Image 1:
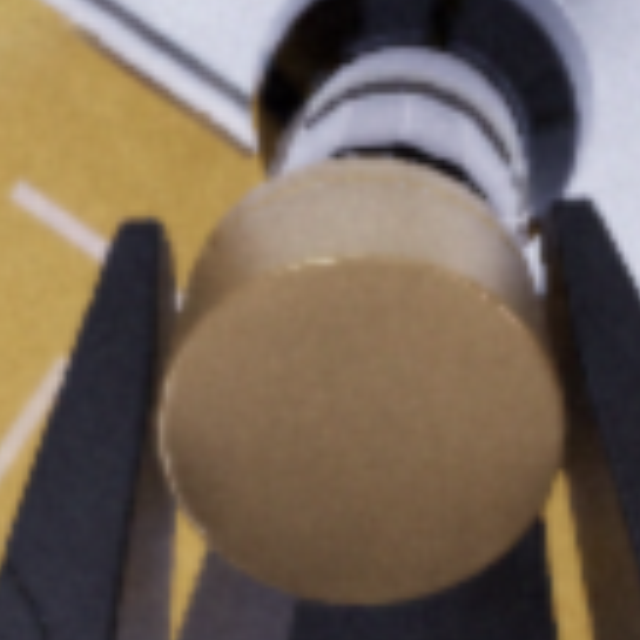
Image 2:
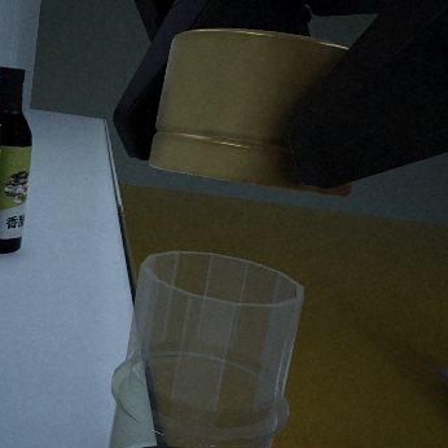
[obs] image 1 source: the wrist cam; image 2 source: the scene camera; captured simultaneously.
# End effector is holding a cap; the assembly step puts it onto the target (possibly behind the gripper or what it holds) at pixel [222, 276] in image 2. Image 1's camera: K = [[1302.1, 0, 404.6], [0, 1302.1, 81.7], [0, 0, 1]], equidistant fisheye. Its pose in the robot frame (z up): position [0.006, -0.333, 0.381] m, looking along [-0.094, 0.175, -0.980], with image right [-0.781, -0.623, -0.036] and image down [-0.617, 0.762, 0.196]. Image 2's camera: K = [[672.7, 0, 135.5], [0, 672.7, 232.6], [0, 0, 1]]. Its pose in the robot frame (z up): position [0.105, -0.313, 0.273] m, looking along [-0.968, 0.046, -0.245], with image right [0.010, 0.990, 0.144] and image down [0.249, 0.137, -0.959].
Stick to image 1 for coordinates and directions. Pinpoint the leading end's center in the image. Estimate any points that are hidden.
[362, 324]
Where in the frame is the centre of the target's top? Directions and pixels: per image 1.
[386, 262]
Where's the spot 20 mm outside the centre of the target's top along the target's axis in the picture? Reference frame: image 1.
[377, 325]
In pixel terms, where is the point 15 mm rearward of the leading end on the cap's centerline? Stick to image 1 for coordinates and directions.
[367, 395]
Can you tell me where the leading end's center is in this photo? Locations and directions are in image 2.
[247, 181]
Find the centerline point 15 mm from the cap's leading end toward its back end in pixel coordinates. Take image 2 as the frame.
[260, 100]
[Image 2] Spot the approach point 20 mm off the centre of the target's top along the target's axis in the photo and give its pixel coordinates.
[241, 175]
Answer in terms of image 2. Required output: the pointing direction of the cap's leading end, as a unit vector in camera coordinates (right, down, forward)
[-0.15, 0.98, 0.12]
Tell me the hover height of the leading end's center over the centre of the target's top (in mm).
19
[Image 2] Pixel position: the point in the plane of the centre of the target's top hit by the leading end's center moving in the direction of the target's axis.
[229, 278]
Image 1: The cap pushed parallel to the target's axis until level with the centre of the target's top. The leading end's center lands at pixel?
[373, 263]
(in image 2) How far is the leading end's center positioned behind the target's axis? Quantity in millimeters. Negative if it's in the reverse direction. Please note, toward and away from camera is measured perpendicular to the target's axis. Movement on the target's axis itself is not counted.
-1
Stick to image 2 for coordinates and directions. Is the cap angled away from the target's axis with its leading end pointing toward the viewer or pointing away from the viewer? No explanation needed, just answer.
toward
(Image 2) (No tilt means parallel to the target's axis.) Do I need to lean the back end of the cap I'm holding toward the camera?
Yes.
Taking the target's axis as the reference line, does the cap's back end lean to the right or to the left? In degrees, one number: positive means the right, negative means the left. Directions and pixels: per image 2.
-1.2
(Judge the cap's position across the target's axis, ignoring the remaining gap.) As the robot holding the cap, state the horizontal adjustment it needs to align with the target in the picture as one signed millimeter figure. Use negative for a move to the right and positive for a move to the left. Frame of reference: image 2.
+1 mm
